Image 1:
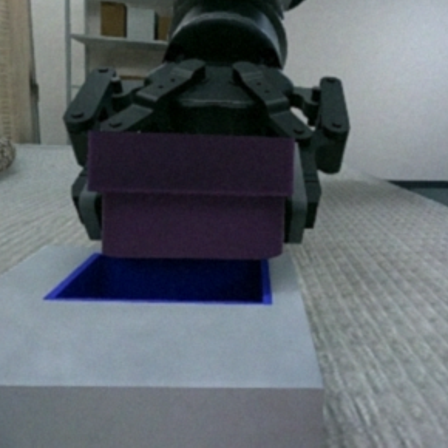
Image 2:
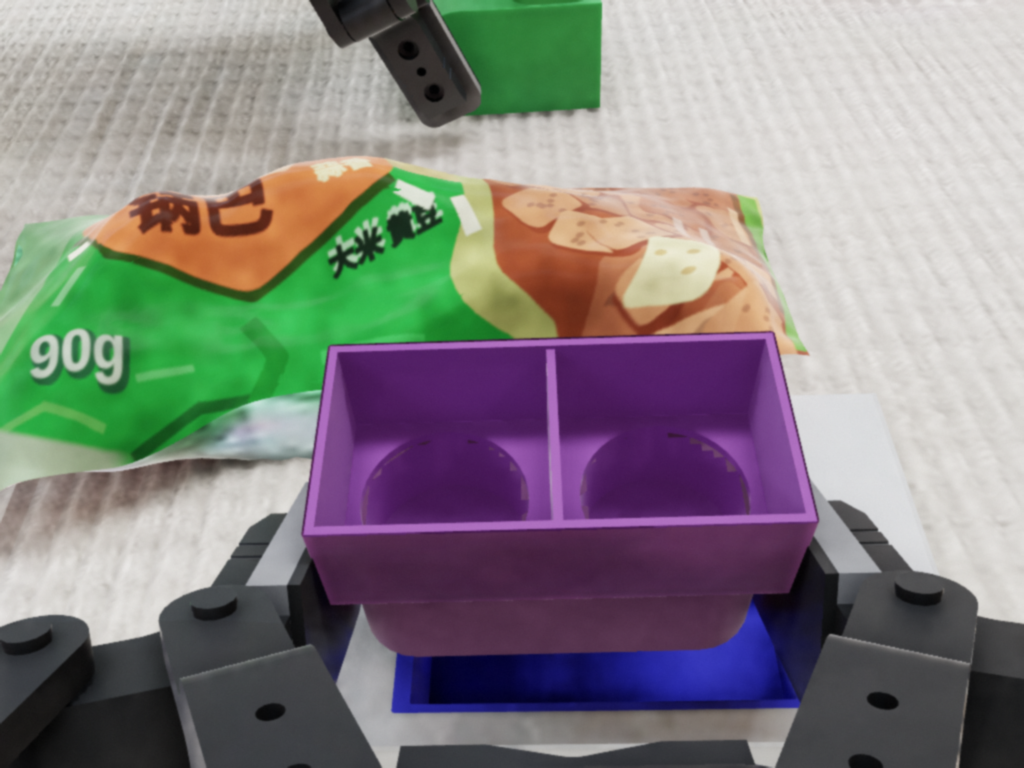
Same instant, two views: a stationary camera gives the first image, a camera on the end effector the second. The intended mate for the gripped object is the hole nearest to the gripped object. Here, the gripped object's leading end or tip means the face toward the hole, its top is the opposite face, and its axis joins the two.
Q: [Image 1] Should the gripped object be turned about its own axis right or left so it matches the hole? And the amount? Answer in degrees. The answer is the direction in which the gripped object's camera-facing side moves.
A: left, 0.9°
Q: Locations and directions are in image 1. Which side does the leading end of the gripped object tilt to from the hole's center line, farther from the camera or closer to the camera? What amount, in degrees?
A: closer, 5.6°
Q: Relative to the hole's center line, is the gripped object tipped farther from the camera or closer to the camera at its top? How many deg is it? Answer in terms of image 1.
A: farther, 5.6°
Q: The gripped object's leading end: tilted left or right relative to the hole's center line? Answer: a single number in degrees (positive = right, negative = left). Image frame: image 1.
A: -0.4
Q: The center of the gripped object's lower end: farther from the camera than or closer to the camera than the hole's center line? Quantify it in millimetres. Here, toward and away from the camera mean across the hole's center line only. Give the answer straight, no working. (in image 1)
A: closer, 2.0 mm
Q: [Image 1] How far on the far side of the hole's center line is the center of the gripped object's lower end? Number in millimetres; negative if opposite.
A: -2.0
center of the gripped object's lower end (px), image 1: (196, 245)
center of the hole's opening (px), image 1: (172, 275)
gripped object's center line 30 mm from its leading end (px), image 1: (199, 161)
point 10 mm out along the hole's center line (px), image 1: (172, 248)
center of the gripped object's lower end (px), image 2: (554, 571)
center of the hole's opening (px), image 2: (606, 611)
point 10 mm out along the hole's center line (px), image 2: (607, 577)
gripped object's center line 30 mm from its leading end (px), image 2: (554, 466)
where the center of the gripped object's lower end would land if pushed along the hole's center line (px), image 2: (555, 609)
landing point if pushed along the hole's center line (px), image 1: (196, 276)
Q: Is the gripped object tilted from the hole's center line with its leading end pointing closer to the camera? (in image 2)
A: no
